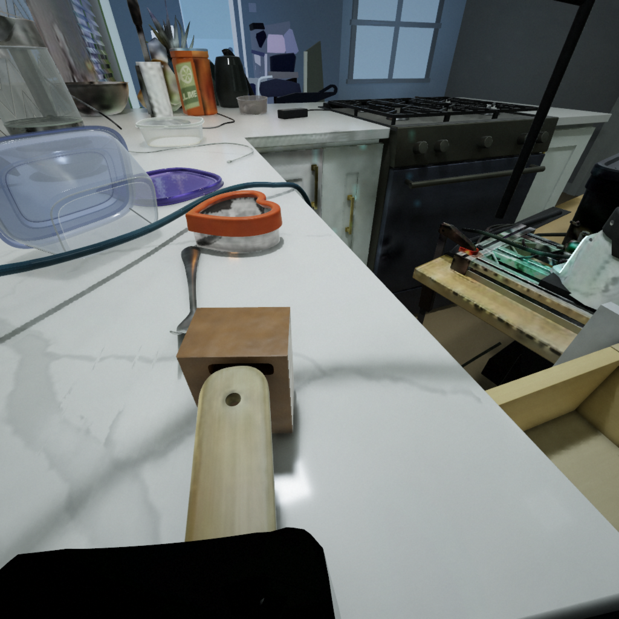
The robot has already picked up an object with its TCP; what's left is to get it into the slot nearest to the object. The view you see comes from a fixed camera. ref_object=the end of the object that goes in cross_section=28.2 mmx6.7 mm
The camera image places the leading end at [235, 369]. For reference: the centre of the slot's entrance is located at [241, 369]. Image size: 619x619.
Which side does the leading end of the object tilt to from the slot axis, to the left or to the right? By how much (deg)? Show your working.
Leading end at [235, 369]
50 mm back along its center line: [232, 491]
If it were straight, that would be at [208, 492]
The difference has a component of 23.4 px to the right
At about 3.19 px/mm, that's 23.4 / 3.19 = 7.3 mm
Its rear end leans asin(7.3 / 50) = 8° that way, so its leading end points to the left
Final answer: left, 8°

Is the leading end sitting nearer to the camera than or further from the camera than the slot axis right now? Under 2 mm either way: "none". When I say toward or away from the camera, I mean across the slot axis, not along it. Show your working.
Leading end at [235, 369], slot at [241, 369]
Gap along the axis ≈ 2.9 mm
Pushed straight in, it lands at [236, 364]
Its miss has a component of 4.4 px nearer to the camera
Scale that way ≈ 1.41 px/mm
Offset = 4.4 / 1.41 = 3.1 mm
Final answer: nearer

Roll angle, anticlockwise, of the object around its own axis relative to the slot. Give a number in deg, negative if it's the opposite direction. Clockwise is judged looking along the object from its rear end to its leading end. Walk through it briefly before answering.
Across its leading end, its midline runs from [216, 371] to [253, 366]
Matched to the slot, that would run from [216, 371] to [253, 366]
So it's rolled about 0°
Final answer: 0
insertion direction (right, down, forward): [-0.02, -0.63, 0.77]
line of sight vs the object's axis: 51°
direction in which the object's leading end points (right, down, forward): [-0.17, -0.64, 0.75]
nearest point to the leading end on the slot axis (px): [240, 374]
